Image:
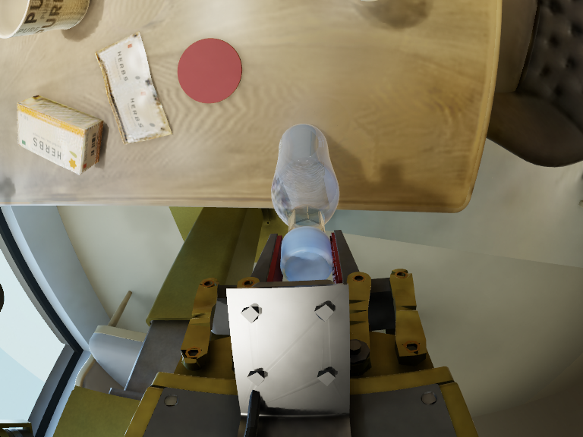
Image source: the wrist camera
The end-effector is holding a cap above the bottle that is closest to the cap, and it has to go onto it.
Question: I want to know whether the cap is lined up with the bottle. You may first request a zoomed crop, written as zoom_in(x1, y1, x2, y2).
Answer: zoom_in(250, 180, 370, 300)
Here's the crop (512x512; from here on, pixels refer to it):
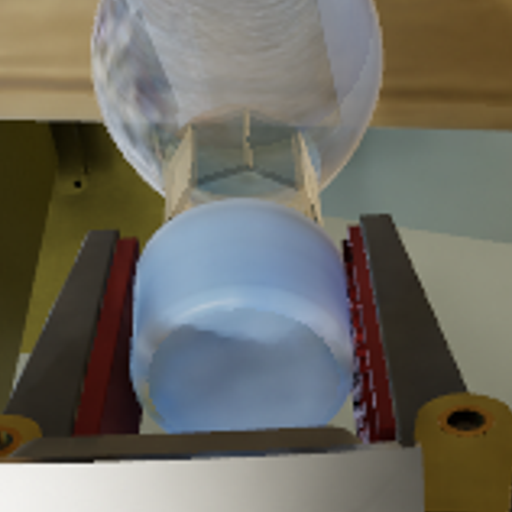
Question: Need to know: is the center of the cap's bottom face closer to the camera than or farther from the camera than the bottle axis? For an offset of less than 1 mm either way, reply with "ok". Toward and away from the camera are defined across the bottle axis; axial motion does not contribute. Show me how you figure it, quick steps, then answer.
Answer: Leading end at (240, 282), bottle at (244, 231)
Gap along the axis ≈ 20.8 mm
Pushed straight on, it lands at (239, 205)
Its miss has a component of 25.7 px closer to the camera
Scale that way ≈ 4.99 px/mm
Offset = 25.7 / 4.99 = 5.2 mm
=> closer
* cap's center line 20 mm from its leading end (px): (243, 370)
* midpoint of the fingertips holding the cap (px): (243, 298)
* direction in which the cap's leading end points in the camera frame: [0.02, -0.54, 0.84]
